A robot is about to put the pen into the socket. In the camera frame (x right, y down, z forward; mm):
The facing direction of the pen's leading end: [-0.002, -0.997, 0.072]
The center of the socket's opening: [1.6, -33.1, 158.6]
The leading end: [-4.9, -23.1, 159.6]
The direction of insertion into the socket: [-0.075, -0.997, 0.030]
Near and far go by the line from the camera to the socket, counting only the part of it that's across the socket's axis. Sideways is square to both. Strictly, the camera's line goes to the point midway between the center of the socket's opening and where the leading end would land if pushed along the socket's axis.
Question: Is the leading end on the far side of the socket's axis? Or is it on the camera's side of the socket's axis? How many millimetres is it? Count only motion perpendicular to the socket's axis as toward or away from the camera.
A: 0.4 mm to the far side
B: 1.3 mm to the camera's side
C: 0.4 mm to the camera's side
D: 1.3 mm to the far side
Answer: D

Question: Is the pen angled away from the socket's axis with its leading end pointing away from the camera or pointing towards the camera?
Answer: Away

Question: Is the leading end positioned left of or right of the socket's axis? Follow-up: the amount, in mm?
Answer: Left, 7.1 mm

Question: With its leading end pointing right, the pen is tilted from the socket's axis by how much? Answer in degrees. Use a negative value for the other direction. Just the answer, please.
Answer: 4.2
